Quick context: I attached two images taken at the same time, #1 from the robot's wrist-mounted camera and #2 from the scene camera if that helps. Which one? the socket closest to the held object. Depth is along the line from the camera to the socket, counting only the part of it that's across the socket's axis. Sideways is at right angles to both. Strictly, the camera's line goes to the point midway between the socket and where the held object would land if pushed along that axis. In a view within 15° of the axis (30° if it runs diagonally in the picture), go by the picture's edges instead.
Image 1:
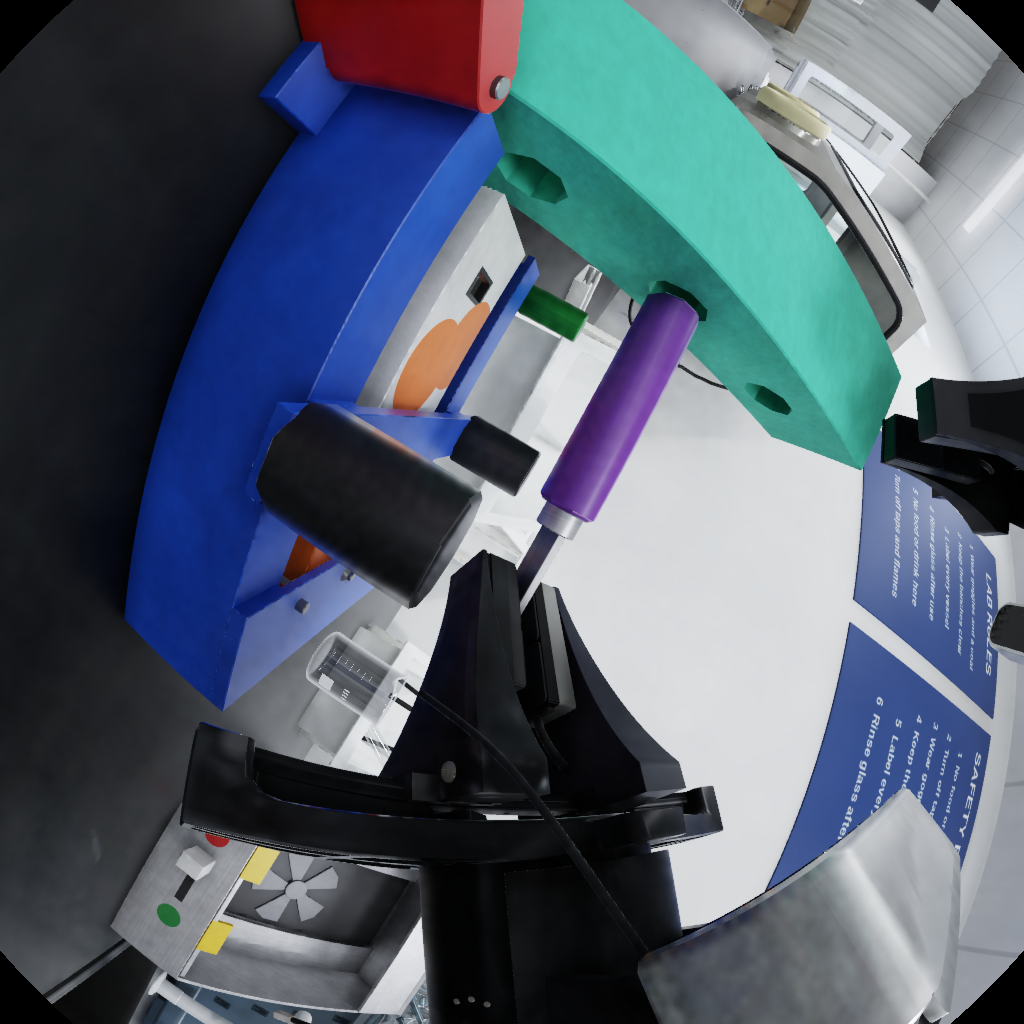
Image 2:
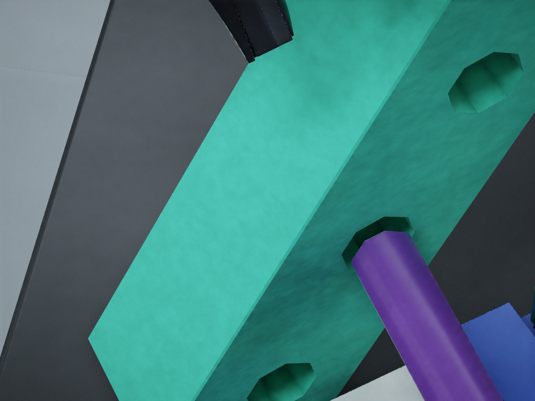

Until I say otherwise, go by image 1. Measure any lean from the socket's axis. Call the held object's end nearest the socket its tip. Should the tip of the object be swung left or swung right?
It should be swung right.

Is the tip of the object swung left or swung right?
It's swung left.

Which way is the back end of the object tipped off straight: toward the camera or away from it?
The back end is tipped toward the camera.
